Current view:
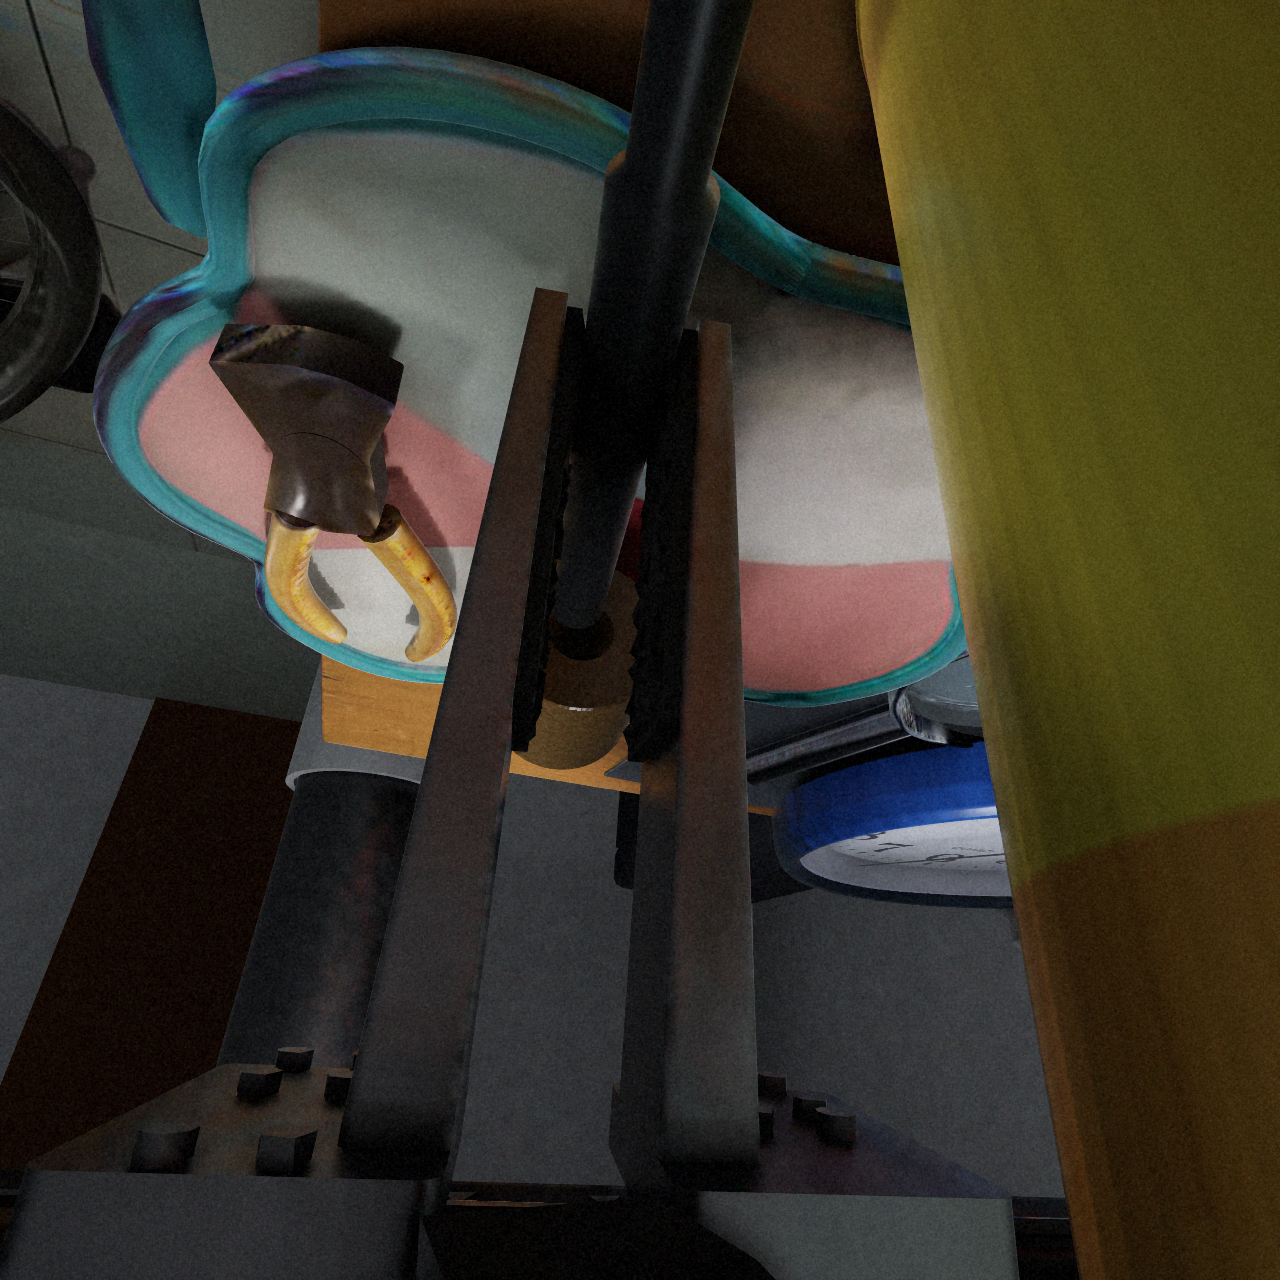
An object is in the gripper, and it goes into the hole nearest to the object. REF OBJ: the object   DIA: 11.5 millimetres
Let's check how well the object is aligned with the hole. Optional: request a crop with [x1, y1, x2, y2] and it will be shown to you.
[440, 450, 700, 710]
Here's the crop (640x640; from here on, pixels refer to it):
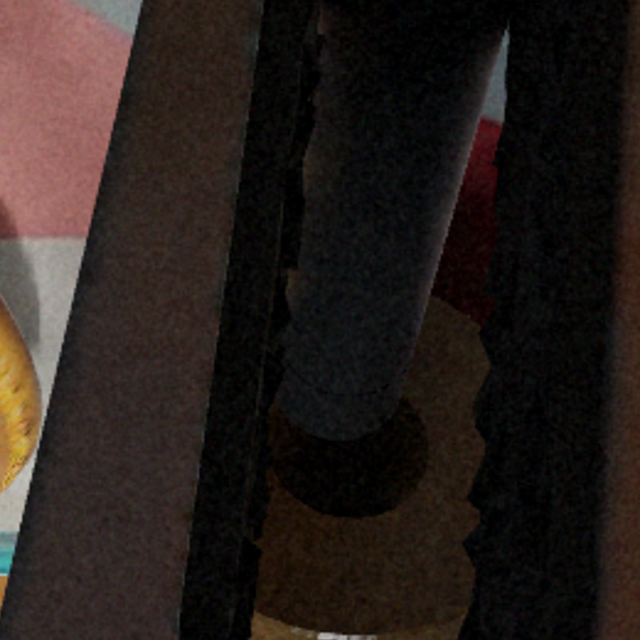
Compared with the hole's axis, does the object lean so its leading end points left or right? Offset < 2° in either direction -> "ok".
ok
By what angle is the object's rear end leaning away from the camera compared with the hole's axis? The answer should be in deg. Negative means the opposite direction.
-5
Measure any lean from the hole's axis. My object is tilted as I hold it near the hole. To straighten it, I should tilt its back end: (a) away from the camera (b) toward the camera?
a
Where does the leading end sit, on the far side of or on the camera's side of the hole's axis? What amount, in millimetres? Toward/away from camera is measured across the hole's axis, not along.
1.5 mm to the far side
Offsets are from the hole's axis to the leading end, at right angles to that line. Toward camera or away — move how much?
1.5 mm toward the camera.
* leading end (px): (336, 383)
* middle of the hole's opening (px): (348, 444)
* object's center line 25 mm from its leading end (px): (365, 245)
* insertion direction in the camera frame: [-0.20, 0.45, 0.87]
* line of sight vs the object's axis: 25°
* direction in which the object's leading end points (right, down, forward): [-0.17, 0.38, 0.91]
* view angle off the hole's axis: 29°
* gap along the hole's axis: 7.7 mm
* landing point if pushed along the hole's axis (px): (326, 423)
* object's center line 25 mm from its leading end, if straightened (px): (377, 223)
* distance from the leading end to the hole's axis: 2.9 mm
